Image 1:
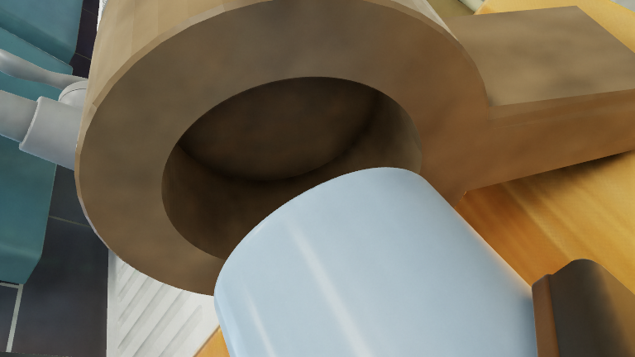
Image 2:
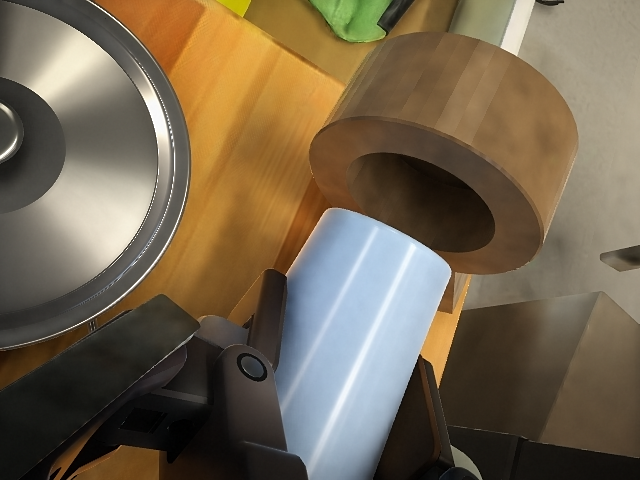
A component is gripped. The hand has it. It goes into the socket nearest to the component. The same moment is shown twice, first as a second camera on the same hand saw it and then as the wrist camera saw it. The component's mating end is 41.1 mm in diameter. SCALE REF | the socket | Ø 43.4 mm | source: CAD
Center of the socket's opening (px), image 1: (297, 187)
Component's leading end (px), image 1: (326, 251)
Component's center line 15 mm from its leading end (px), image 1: (376, 333)
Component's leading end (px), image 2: (388, 239)
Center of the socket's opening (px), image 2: (417, 206)
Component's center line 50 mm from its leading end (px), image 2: (303, 407)
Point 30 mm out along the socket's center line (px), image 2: (370, 298)
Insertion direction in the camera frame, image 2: [0.46, -0.80, 0.38]
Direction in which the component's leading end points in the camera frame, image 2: [0.46, -0.88, 0.12]
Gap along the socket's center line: 11.2 mm
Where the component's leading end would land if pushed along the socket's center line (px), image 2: (405, 207)
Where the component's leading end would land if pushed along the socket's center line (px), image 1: (312, 199)

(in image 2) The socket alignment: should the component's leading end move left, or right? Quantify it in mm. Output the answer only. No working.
Right, 2.8 mm

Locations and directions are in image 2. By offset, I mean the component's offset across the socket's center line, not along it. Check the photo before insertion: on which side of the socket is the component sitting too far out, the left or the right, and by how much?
The left, 2.8 mm

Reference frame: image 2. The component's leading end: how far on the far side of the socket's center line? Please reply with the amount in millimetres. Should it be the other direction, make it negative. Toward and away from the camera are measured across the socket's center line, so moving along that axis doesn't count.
3.4

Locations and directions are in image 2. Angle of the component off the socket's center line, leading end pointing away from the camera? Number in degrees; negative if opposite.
-16

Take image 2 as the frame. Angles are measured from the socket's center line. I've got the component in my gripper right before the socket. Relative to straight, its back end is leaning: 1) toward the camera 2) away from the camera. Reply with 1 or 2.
2

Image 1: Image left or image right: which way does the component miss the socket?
Image right

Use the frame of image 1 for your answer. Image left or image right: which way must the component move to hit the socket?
Image left

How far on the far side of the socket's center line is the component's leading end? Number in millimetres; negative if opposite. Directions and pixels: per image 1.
4.0
